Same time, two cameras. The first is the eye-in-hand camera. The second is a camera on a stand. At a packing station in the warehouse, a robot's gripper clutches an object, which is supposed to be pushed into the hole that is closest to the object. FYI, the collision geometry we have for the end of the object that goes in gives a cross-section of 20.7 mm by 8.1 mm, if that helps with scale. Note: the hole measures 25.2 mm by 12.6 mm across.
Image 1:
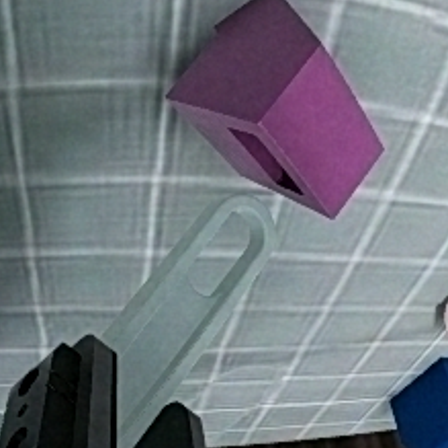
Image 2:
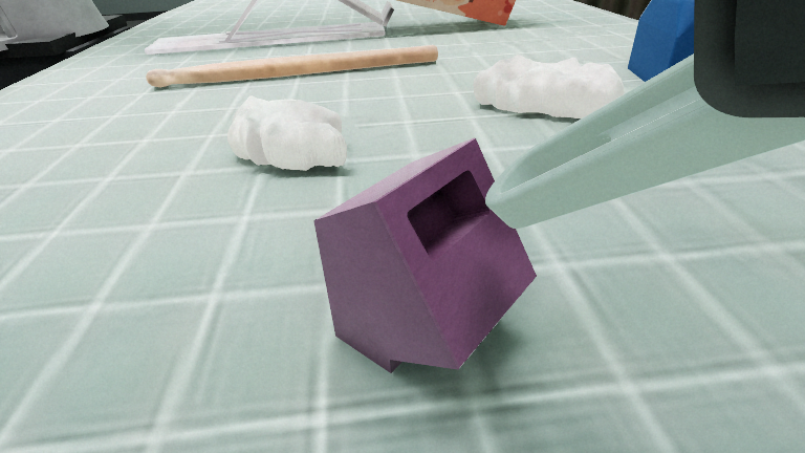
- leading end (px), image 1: [259, 205]
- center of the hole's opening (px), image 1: [267, 162]
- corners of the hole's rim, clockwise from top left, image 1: [224, 125], [256, 135], [306, 198], [275, 183]
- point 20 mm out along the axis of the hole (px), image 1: [219, 224]
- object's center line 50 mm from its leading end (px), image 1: [141, 361]
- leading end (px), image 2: [503, 196]
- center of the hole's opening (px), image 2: [451, 212]
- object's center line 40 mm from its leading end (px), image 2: [678, 117]
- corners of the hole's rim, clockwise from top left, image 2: [405, 212], [470, 167], [490, 213], [431, 264]
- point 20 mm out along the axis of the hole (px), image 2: [525, 196]
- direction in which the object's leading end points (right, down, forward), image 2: [-0.45, 0.23, 0.87]
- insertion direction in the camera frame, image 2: [-0.63, 0.14, 0.76]
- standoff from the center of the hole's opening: 9 mm
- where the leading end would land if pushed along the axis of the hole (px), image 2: [473, 203]
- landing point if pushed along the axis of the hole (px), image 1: [279, 179]

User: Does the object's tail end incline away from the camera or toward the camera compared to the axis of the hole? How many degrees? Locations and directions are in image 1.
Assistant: toward, 13°

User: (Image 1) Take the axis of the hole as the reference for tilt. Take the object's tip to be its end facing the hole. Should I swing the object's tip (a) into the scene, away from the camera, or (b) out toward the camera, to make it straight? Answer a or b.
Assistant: b

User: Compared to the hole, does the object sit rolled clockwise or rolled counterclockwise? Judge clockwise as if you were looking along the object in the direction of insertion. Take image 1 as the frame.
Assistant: counterclockwise

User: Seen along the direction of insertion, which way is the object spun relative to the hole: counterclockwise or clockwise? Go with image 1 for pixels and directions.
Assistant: It's spun counterclockwise.

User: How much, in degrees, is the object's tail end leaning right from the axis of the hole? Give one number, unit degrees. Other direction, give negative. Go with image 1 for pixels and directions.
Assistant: 1

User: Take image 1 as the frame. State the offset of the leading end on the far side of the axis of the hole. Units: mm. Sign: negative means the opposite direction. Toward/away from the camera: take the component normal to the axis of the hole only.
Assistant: 6

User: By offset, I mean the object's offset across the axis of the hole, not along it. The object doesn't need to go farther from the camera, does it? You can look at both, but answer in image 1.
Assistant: No, it doesn't.

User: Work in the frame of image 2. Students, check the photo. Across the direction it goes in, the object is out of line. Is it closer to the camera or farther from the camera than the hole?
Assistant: Farther

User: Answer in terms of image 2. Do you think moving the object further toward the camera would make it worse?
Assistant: No
